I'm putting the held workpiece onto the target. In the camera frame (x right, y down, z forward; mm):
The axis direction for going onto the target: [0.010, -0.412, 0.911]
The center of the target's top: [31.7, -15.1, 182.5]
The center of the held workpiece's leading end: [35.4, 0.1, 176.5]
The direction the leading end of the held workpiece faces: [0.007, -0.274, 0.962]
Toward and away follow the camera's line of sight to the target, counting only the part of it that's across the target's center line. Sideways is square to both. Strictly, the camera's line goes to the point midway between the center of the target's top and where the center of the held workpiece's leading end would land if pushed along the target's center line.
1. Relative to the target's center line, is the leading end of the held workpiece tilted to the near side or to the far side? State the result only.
far side
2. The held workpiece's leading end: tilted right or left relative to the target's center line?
left
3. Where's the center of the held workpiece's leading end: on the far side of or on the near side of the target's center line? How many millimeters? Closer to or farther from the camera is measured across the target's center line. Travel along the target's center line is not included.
12 mm to the far side
